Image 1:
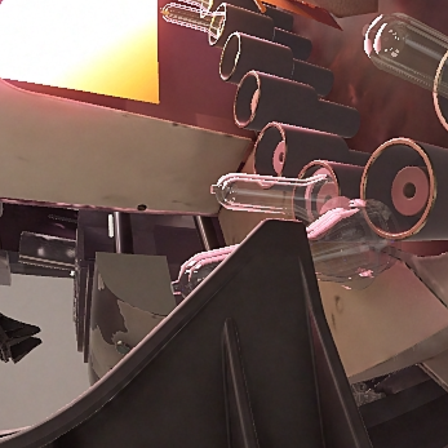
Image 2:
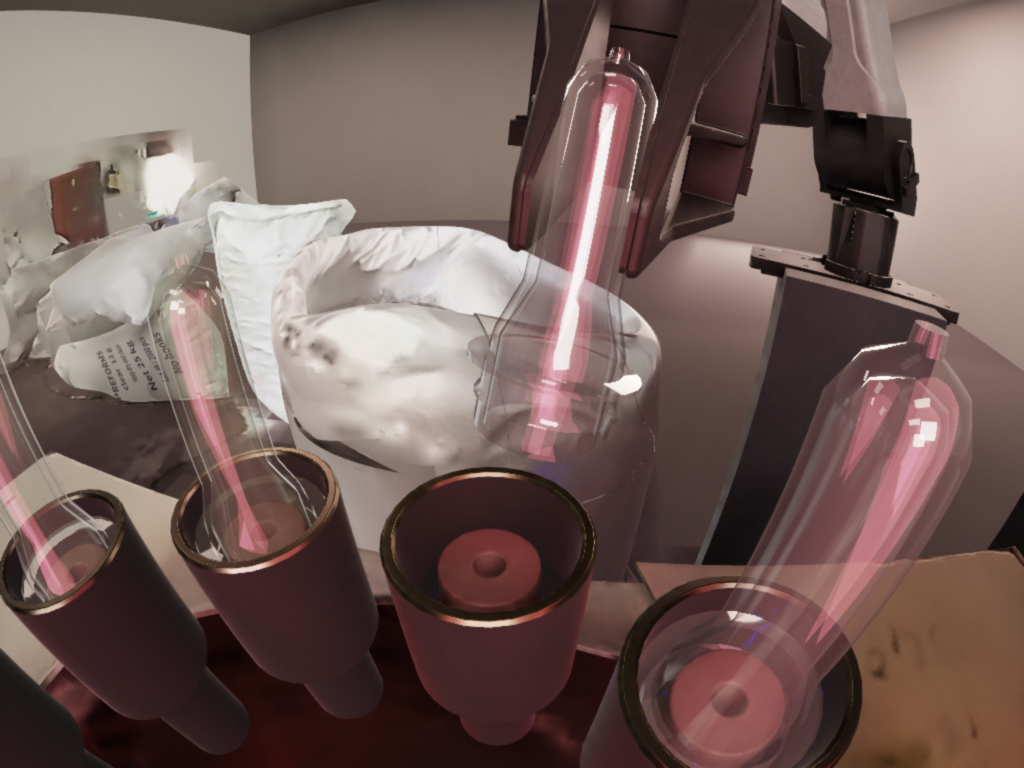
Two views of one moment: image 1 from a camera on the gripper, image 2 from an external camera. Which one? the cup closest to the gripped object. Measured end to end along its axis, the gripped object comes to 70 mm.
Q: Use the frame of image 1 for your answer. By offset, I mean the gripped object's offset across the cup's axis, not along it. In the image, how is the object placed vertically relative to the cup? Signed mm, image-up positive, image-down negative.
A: -16.8 mm
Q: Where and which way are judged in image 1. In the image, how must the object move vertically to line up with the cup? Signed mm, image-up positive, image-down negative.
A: +16.8 mm
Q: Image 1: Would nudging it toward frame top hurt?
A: No
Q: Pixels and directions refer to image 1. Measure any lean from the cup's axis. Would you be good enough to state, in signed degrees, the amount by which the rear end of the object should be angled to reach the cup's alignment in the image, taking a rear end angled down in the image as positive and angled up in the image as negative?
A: -14°
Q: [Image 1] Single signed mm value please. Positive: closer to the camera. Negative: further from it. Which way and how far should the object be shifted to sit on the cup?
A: -4.3
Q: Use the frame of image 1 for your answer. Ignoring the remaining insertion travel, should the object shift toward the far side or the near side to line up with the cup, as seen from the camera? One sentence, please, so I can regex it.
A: It should shift toward the far side.
